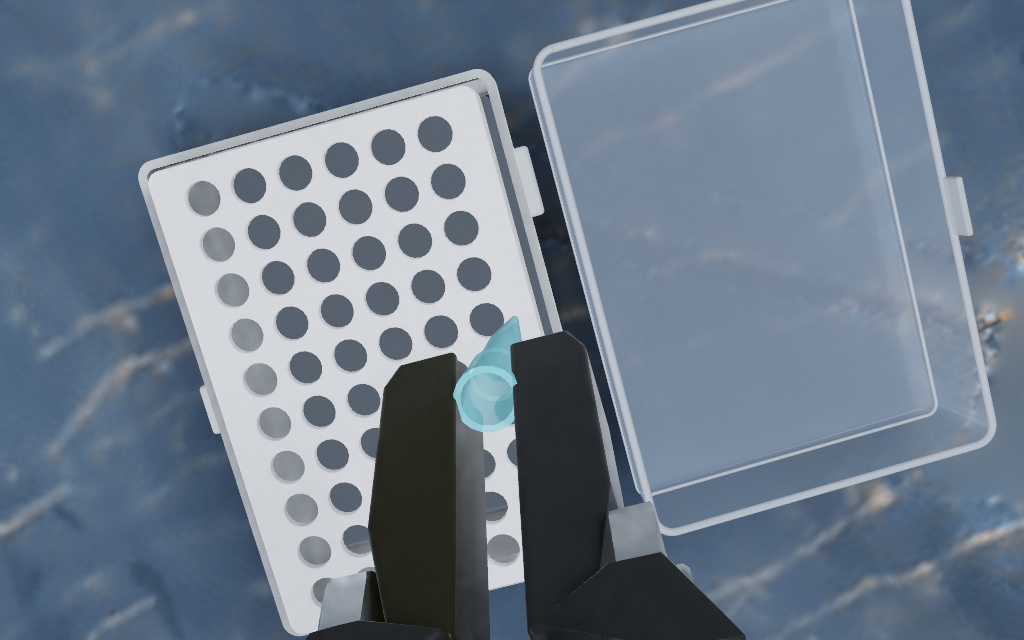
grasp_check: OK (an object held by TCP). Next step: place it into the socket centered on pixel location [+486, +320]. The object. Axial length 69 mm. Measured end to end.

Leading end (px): (514, 319)
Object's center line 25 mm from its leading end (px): (507, 341)
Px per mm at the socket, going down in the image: 4.5
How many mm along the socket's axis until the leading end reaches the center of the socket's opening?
Unclear from nearly end-on: roughly 10 to 33 mm. A side view would help.
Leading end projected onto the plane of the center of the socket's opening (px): (517, 305)
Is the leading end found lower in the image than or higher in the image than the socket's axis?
Higher
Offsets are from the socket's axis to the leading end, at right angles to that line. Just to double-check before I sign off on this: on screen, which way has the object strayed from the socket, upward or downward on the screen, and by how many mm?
Upward, 3.4 mm
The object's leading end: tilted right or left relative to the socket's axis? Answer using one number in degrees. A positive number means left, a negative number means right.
-1.5
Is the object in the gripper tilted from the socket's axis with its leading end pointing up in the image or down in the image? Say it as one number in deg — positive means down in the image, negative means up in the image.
0.5
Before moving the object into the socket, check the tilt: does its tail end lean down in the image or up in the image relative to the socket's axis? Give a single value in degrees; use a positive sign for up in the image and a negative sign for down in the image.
0.5
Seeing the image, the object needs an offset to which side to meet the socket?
The left
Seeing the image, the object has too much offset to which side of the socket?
The right
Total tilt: 1.6 degrees
